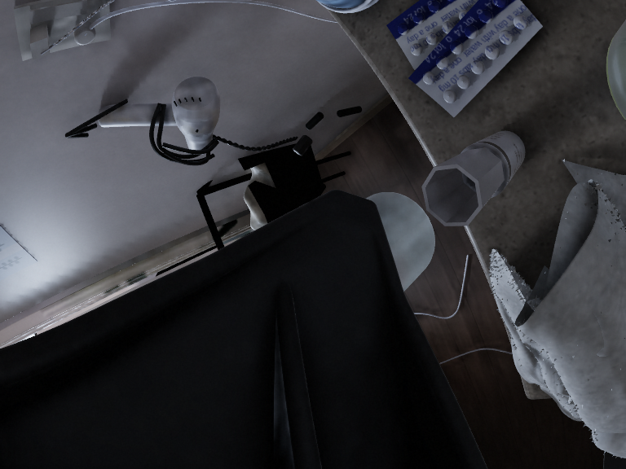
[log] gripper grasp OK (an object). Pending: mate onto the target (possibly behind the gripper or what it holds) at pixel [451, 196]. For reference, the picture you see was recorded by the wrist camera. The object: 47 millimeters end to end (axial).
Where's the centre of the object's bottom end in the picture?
(396, 233)

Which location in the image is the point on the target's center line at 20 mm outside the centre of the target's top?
(429, 213)

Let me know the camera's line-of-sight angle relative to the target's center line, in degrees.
26.2°

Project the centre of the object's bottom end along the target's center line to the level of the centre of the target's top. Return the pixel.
(425, 211)

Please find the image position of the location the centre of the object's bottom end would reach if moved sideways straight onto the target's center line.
(425, 217)

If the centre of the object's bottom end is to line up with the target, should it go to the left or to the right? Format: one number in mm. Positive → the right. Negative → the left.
9.0

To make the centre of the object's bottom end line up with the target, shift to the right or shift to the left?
right

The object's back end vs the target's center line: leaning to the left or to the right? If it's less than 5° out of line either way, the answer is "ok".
ok

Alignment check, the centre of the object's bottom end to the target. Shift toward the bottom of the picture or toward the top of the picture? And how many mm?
up, 9.6 mm

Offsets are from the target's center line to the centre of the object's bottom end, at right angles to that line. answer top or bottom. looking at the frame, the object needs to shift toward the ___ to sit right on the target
top
